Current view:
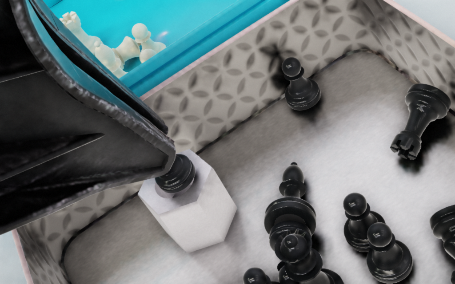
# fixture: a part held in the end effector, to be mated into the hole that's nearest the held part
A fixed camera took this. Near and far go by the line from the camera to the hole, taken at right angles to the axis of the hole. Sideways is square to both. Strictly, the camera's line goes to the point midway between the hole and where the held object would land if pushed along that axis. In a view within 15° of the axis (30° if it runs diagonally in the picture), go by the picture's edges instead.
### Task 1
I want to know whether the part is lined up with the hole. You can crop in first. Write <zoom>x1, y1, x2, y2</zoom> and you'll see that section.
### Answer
<zoom>140, 140, 240, 240</zoom>
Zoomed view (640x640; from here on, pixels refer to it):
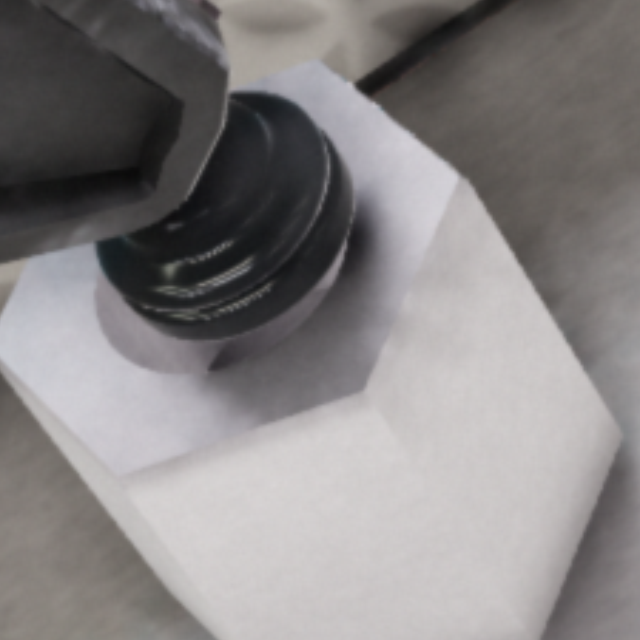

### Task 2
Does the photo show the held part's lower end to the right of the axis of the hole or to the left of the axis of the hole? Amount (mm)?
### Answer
Right, 2.0 mm

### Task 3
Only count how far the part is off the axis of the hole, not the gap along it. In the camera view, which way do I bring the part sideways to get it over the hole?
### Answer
To the left

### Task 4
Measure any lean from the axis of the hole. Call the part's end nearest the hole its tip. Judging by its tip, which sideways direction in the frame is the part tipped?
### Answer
Right

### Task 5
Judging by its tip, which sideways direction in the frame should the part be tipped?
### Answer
Left

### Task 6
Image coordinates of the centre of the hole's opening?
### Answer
[220, 261]

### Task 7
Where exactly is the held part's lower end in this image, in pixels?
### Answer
[242, 237]

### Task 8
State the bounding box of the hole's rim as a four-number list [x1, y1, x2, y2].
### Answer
[95, 151, 347, 375]

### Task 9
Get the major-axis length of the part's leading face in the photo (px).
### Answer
261 px

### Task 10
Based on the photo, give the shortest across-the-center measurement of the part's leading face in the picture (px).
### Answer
177 px

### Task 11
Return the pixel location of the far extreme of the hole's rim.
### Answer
[166, 182]

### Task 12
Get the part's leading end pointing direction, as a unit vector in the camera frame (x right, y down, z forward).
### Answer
[0.42, 0.59, 0.69]

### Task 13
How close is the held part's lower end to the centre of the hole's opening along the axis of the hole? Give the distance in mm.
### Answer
1.6 mm

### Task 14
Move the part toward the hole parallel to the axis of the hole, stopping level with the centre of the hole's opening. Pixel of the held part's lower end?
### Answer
[253, 252]

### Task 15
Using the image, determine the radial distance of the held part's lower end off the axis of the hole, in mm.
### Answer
2.2 mm
